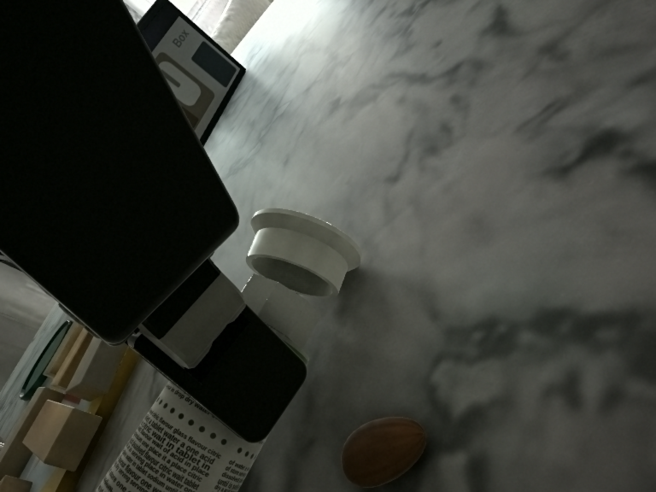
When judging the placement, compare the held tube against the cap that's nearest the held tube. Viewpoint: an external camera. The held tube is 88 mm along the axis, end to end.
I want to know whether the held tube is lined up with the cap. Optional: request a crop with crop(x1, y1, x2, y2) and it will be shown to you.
crop(80, 122, 450, 492)
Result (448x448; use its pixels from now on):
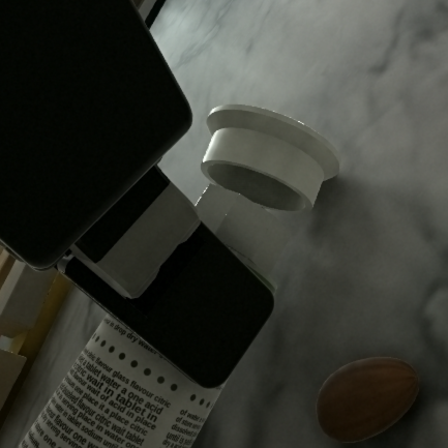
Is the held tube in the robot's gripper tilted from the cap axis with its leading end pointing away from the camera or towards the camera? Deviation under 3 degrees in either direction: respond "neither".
neither
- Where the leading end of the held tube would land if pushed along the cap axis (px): (256, 188)
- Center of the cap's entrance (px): (256, 188)
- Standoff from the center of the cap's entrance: 6 mm
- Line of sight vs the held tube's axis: 76 degrees
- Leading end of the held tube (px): (247, 212)
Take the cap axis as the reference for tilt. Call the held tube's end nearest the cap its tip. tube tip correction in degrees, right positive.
-10
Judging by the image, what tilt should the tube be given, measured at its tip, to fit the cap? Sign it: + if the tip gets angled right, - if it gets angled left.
-10°
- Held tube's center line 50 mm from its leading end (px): (119, 421)
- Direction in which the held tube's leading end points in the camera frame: [0.47, -0.79, 0.38]
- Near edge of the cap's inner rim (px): (262, 173)
